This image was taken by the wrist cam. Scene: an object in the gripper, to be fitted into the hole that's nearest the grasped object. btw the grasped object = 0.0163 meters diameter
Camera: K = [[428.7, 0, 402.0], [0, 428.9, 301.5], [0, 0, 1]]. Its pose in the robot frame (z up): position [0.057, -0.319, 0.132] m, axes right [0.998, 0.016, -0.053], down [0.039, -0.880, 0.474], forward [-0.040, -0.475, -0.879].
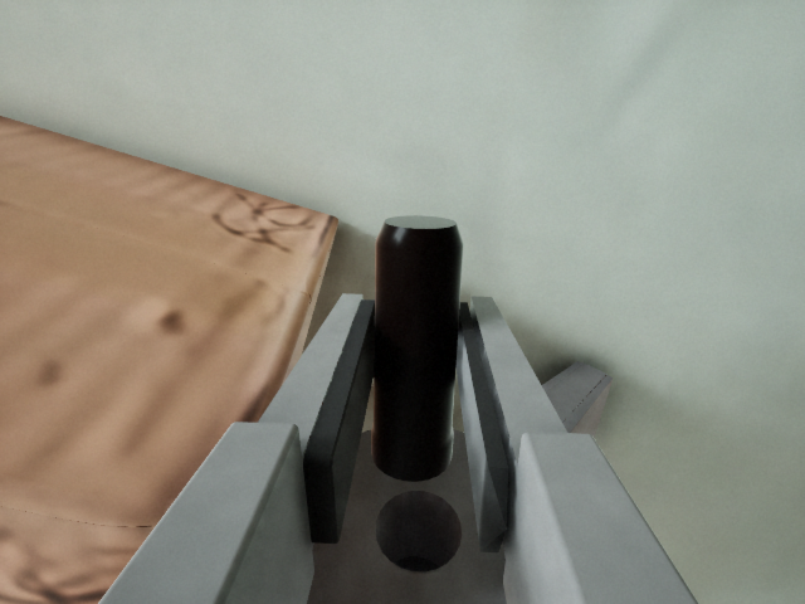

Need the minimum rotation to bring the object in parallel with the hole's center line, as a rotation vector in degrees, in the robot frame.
[8, 0, 0]

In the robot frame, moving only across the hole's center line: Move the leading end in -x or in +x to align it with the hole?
+x

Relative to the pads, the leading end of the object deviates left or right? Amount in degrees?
left, 1°

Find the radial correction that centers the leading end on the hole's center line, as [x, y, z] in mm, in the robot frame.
[2.2, 0.0, 0.1]

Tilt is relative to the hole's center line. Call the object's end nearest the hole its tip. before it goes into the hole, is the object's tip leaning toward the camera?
yes

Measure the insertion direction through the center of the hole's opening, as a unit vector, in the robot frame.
[0.00, -1.00, 0.00]

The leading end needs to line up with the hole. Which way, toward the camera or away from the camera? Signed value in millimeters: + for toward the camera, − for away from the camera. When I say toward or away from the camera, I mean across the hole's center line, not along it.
0.1

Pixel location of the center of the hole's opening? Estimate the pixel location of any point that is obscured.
[418, 527]

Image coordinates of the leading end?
[411, 451]

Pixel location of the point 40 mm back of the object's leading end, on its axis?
[418, 262]

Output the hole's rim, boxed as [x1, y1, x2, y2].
[375, 490, 461, 572]

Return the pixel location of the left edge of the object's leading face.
[371, 449]

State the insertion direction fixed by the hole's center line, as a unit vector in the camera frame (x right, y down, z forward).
[-0.02, 0.88, 0.48]

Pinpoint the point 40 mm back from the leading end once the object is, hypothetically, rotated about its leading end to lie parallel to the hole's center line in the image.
[418, 273]

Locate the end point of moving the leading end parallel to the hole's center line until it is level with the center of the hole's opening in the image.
[408, 526]
